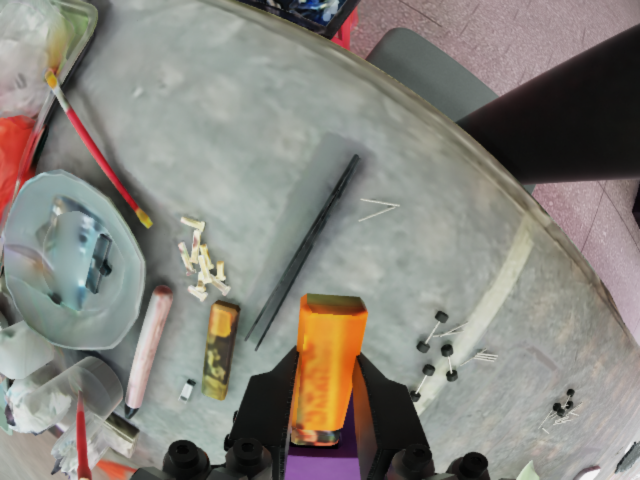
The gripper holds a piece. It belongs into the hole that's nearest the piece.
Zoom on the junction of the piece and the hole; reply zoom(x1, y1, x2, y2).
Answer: zoom(190, 230, 440, 480)
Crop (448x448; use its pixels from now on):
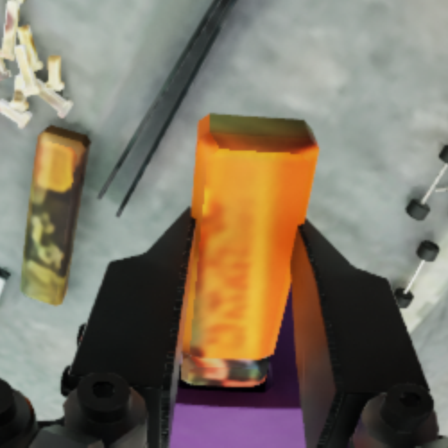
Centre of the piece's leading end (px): (222, 375)
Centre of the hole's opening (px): (222, 373)
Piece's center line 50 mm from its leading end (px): (241, 250)
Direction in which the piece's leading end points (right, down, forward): [-0.10, 0.96, 0.27]
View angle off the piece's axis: 36 degrees
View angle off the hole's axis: 45 degrees
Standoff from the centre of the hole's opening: 0.16 cm
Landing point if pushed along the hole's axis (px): (221, 379)
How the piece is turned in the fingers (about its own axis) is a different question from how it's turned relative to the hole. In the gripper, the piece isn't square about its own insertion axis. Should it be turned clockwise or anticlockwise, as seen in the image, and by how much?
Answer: clockwise, 4°
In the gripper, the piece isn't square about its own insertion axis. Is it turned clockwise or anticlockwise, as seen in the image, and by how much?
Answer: anticlockwise, 4°
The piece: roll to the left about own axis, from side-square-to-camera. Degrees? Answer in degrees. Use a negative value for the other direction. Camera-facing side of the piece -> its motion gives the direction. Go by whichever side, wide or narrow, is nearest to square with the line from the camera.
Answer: -8
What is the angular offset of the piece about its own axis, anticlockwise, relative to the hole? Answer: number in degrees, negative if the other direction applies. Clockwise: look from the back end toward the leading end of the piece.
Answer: +2
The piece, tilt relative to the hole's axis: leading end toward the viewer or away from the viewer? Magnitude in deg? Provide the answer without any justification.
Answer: Away, 10 degrees
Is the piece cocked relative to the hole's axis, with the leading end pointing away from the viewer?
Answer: Yes
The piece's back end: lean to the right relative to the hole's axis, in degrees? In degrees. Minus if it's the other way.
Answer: +1
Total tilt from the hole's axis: 10 degrees
